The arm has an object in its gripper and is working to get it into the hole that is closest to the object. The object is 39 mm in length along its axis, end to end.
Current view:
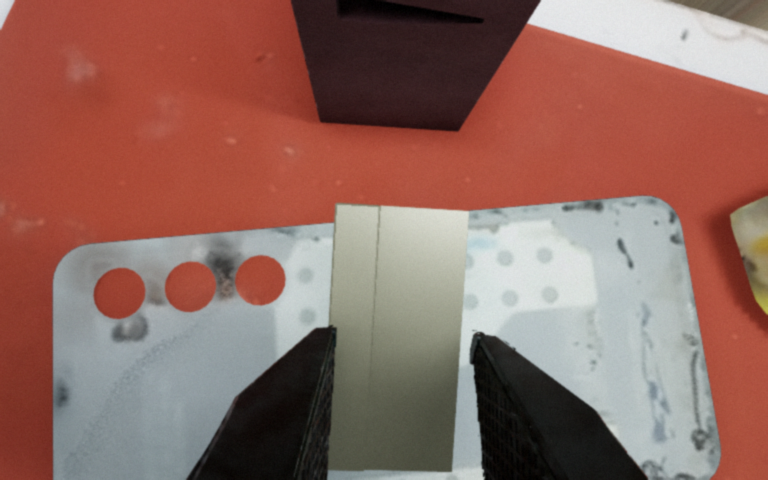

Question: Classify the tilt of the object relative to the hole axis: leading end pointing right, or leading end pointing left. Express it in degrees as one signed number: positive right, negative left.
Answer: +1
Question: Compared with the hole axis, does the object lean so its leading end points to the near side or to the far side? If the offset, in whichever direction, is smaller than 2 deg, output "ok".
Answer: near side
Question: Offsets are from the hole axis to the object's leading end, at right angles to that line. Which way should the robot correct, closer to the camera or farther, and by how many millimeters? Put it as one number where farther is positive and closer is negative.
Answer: +2 mm
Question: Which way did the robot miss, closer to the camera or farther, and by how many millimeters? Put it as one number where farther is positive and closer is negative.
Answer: -2 mm
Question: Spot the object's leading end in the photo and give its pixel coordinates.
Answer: (402, 206)
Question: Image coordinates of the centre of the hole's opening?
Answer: (410, 15)
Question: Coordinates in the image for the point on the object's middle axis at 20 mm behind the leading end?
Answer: (394, 343)
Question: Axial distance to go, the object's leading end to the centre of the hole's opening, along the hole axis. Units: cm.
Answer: 3.1 cm
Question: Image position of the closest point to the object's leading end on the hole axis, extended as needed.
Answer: (402, 208)
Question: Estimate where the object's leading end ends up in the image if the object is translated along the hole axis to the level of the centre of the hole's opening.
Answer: (410, 8)
